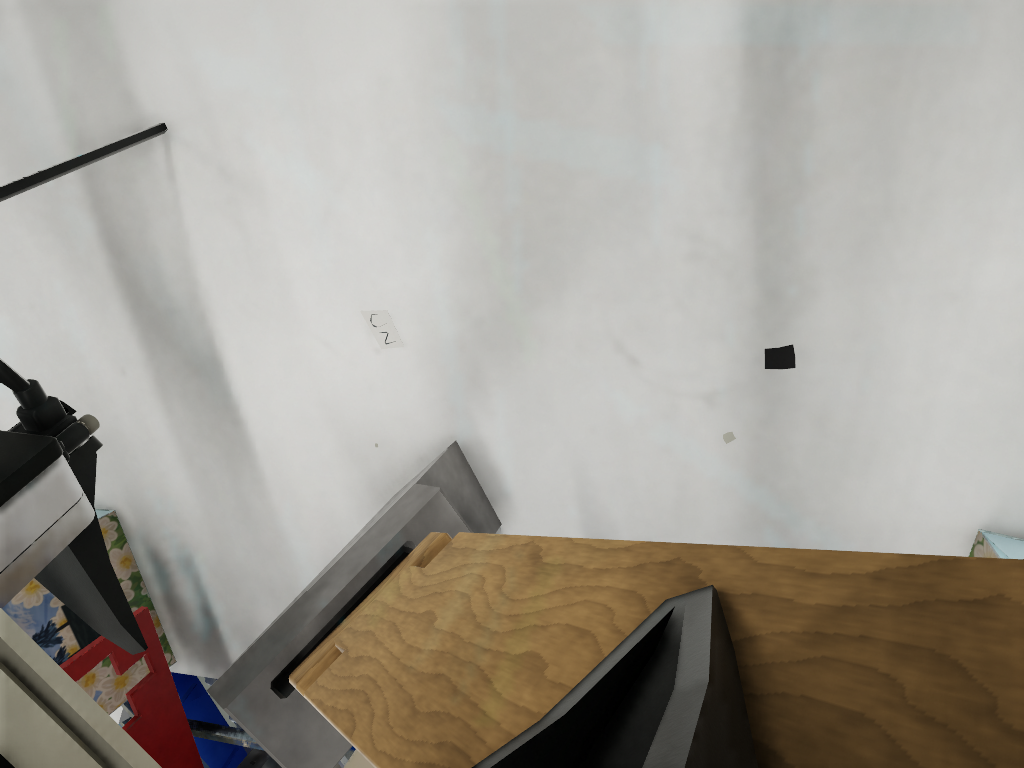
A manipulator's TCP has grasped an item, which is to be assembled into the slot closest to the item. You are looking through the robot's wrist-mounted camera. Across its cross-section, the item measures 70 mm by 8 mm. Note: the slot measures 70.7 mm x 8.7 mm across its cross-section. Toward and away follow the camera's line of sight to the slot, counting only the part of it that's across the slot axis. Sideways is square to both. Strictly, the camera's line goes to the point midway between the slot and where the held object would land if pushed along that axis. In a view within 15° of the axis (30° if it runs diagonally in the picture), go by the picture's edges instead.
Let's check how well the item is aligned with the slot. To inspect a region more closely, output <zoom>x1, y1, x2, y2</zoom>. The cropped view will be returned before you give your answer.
<zoom>60, 138, 690, 768</zoom>
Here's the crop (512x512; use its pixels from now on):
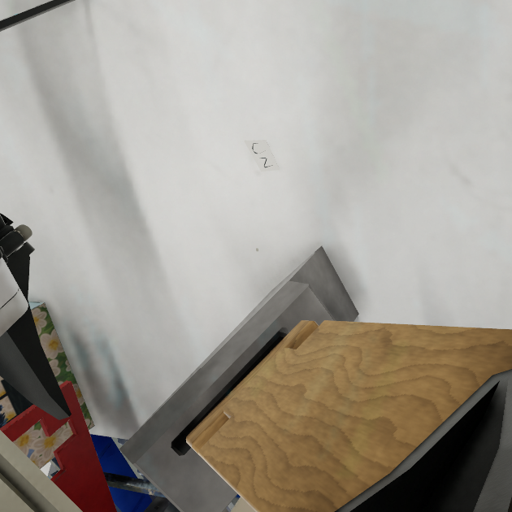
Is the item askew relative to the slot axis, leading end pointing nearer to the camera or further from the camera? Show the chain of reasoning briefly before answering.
If it were straight, the item would be seen about 29° from end-on
It's seen about 18° from end-on
Its back end leans 29 - 18 = 11° nearer to the camera, so its leading end points further from the camera
So: Further
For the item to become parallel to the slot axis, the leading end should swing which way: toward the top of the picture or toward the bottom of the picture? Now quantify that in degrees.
Up, 1°
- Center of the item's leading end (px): [252, 381]
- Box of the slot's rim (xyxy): [171, 327, 292, 455]
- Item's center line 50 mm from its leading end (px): [292, 396]
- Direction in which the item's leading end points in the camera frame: [-0.46, 0.15, 0.88]
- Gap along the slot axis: 14.4 mm
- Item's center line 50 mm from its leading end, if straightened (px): [311, 410]
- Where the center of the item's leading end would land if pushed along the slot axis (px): [238, 374]
